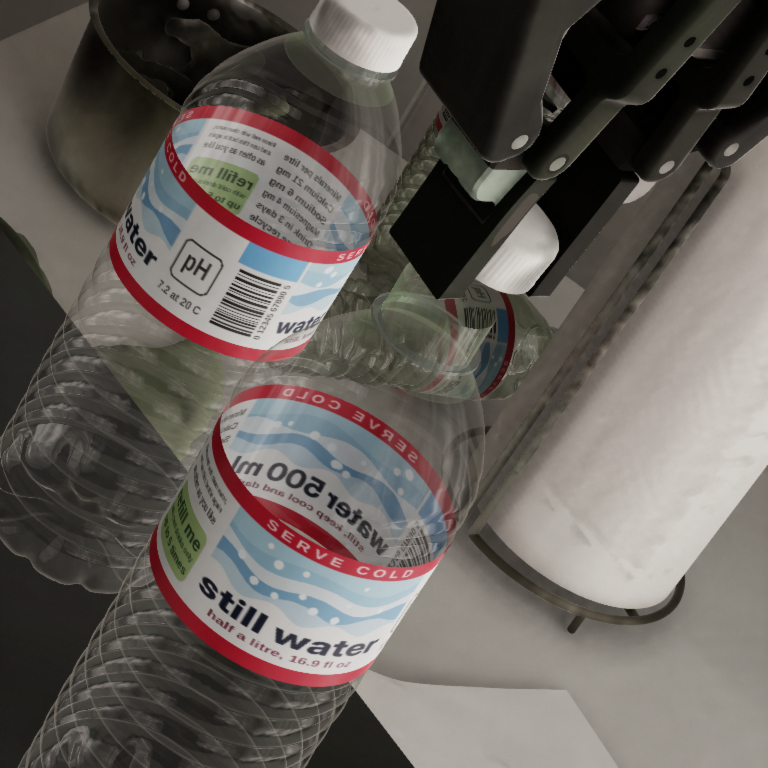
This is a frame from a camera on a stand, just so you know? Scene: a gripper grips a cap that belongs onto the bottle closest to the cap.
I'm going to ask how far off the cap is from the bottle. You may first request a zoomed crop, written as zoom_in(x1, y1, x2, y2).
zoom_in(270, 140, 530, 400)
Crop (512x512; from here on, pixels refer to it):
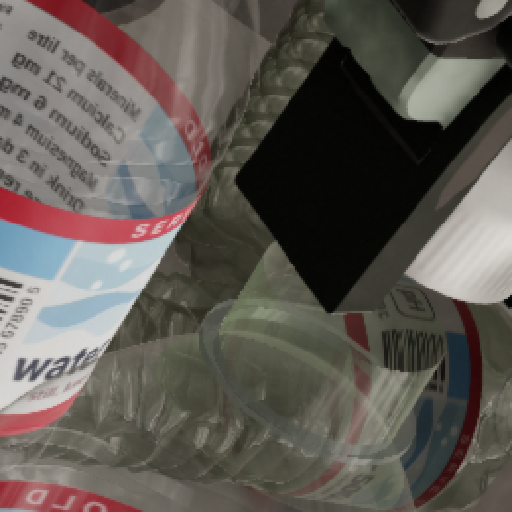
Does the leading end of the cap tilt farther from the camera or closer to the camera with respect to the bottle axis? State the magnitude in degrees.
Farther, 2 deg
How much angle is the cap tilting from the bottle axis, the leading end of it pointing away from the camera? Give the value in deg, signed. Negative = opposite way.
2
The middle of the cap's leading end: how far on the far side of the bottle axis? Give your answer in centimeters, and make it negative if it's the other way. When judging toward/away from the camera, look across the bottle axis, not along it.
0.36
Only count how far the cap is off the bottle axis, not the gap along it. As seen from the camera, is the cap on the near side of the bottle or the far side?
far
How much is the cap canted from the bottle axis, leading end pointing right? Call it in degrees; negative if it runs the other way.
-7
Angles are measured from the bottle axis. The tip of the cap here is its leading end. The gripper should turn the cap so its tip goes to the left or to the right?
So the tip goes to the right.
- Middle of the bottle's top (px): (310, 375)
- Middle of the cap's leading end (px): (422, 215)
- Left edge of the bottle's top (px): (207, 310)
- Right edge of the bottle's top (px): (413, 439)
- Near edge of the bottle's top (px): (279, 425)
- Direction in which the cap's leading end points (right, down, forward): [-0.55, 0.66, 0.52]
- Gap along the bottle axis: 2.33 cm
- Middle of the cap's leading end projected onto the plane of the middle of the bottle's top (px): (327, 367)
